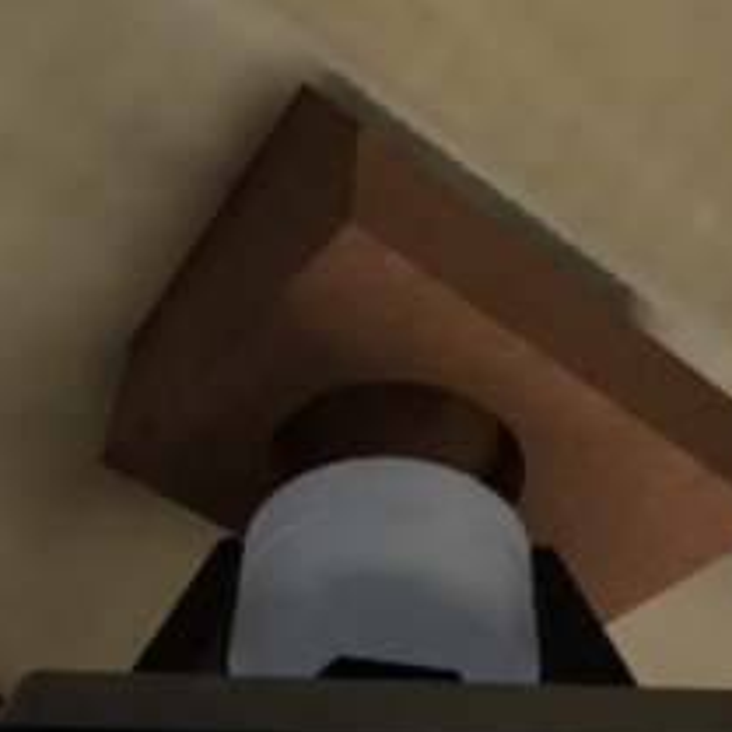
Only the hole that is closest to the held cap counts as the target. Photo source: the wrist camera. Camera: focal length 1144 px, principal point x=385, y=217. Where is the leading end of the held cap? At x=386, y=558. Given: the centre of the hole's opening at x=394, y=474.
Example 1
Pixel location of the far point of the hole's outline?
x=391, y=556
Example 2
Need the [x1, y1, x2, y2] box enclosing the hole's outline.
[263, 380, 525, 556]
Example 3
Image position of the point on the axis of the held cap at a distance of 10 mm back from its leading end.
x=385, y=616
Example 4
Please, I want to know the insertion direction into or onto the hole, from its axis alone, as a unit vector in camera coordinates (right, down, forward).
[0.03, -0.60, 0.80]
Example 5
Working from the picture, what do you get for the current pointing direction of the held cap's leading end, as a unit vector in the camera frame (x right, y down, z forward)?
[0.02, -0.54, 0.84]
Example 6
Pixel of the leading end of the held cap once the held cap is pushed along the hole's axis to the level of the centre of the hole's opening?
x=391, y=440
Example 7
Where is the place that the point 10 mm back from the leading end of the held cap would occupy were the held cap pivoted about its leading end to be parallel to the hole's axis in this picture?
x=384, y=619
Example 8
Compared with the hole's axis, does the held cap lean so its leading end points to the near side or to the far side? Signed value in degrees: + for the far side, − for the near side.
4
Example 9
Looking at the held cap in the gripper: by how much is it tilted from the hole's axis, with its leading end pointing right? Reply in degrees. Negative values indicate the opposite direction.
-1
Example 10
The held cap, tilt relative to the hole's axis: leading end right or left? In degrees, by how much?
left, 1 degree
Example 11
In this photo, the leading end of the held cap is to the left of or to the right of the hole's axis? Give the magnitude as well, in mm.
left, 0.7 mm
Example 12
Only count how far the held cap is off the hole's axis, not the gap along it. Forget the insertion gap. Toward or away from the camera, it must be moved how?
Away from the camera
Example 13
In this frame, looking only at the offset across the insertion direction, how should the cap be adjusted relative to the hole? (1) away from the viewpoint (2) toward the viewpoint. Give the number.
1
